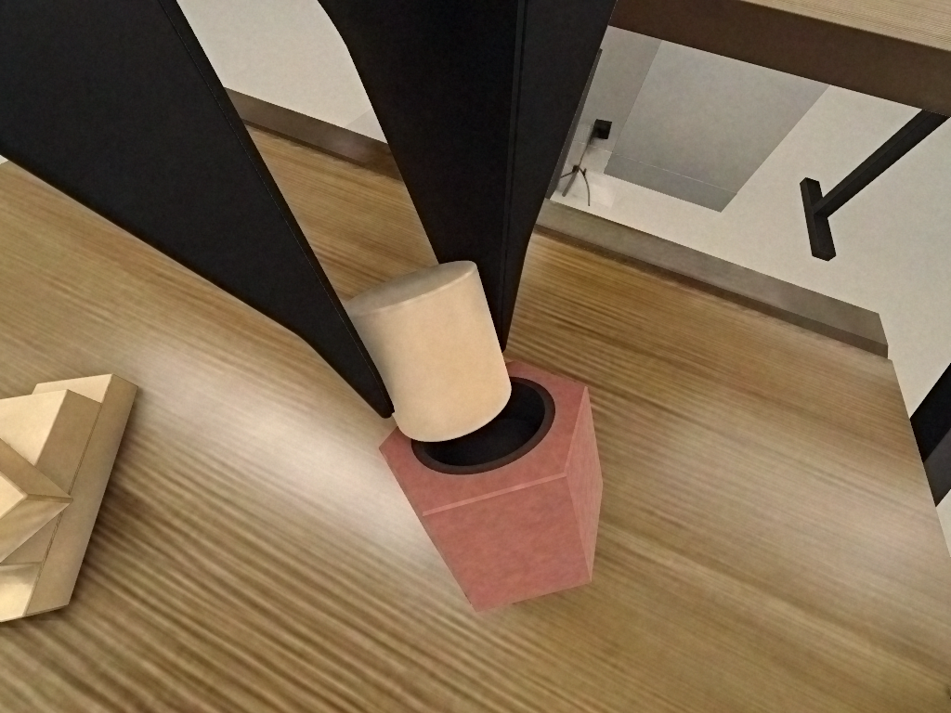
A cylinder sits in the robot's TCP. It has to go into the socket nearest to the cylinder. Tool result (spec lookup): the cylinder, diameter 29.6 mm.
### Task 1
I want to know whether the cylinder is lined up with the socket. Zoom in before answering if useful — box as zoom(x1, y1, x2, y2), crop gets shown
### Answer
zoom(270, 240, 590, 560)
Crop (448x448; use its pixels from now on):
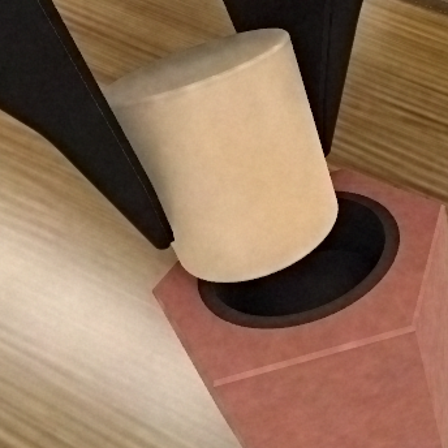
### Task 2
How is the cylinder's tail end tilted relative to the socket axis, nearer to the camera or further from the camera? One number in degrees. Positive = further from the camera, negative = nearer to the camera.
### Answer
-1
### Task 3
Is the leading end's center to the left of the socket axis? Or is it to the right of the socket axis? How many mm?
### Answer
left, 5 mm
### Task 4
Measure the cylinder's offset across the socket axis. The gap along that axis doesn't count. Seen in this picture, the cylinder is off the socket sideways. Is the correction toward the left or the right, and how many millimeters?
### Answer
Toward the right, 5 mm
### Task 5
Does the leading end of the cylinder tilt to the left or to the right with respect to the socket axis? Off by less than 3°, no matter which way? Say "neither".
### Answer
neither
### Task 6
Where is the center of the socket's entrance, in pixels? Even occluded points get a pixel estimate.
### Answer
[294, 247]
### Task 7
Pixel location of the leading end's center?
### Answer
[257, 224]
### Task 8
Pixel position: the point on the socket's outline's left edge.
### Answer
[209, 280]
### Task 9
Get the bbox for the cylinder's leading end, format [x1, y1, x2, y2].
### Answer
[179, 180, 338, 284]
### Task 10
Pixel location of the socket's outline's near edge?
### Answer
[320, 307]
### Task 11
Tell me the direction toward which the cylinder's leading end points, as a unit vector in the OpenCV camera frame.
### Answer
[0.29, 0.85, 0.44]
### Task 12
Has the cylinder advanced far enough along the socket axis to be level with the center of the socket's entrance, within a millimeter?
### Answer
no
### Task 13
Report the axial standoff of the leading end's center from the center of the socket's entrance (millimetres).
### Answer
7 mm
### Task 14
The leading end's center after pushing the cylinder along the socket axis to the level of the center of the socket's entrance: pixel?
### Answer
[269, 255]
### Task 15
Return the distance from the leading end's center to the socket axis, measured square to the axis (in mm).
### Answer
5 mm
